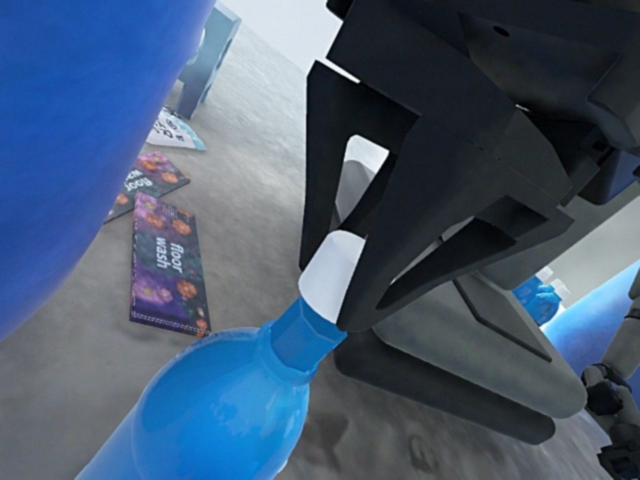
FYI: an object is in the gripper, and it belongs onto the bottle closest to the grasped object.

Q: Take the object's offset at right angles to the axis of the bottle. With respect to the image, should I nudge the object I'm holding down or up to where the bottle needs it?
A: down

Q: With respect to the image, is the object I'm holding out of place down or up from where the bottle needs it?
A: up

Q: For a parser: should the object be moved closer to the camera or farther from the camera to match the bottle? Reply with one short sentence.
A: It should be moved closer to the camera.

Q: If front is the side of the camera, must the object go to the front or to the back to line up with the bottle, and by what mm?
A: To the front, 3.1 mm.

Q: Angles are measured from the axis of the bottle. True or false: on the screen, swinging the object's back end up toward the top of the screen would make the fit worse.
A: True
